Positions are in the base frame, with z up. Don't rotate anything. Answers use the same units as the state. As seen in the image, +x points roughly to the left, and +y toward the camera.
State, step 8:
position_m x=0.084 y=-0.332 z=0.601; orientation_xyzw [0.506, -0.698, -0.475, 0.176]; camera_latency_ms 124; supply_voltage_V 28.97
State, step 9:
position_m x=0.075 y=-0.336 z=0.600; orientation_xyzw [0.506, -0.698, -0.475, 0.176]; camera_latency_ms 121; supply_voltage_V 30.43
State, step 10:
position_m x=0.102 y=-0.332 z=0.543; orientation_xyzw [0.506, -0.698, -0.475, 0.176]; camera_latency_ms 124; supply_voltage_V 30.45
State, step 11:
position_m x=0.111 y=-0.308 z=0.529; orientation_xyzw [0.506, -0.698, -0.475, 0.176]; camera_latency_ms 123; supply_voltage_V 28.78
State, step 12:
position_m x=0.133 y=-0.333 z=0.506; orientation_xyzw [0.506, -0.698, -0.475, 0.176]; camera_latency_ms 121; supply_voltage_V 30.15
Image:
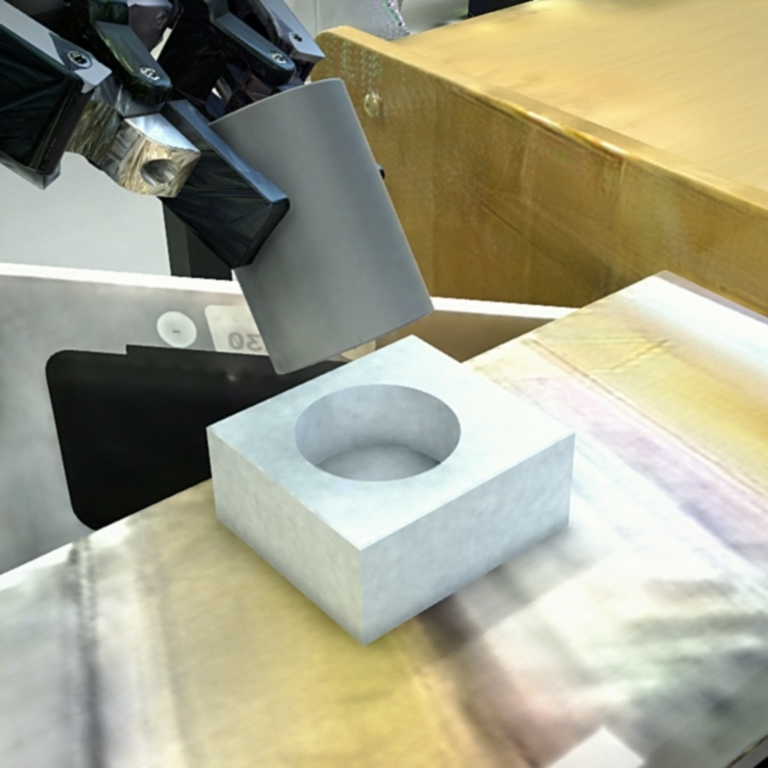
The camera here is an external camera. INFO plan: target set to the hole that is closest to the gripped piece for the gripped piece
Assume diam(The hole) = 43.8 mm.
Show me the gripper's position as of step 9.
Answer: x=0.075 y=-0.336 z=0.600
